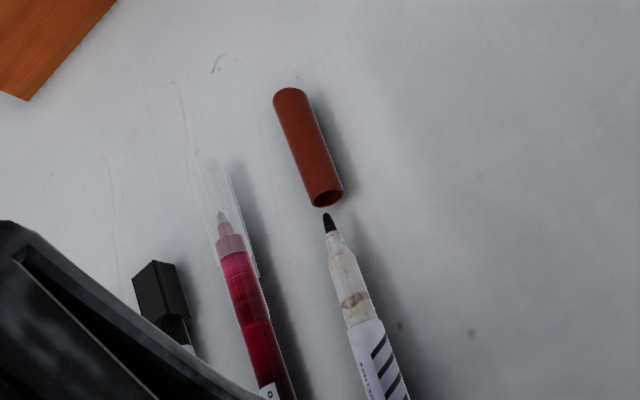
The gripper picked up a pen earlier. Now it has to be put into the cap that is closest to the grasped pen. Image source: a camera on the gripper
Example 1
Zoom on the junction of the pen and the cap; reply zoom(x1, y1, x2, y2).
zoom(260, 150, 400, 290)
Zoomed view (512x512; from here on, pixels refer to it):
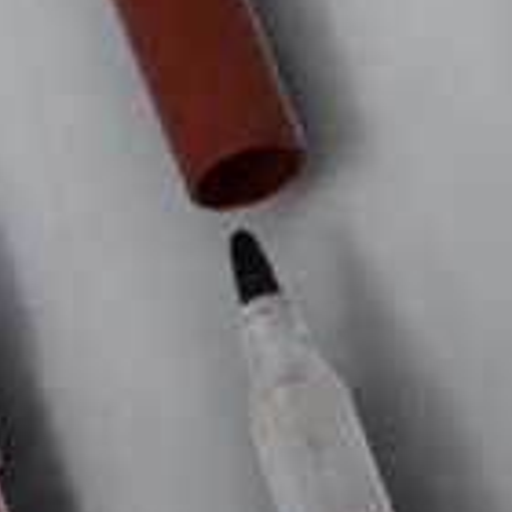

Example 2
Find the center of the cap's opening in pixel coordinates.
[248, 177]

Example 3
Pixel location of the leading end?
[238, 231]

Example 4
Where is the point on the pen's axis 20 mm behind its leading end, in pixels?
[312, 447]

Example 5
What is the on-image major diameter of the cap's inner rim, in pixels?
109 px

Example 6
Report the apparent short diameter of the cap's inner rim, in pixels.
49 px

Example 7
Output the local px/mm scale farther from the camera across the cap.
5.4

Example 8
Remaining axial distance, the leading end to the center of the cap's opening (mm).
5.3 mm

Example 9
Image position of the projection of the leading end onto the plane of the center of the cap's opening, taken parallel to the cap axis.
[218, 179]

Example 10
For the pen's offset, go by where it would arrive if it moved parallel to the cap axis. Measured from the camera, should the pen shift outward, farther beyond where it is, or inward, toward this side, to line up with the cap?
Outward

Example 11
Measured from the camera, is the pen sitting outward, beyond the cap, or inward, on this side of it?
Inward

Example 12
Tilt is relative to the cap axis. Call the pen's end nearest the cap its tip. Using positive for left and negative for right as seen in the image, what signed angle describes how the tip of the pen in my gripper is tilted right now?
-2°

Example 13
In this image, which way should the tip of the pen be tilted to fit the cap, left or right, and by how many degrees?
Left, 2 degrees
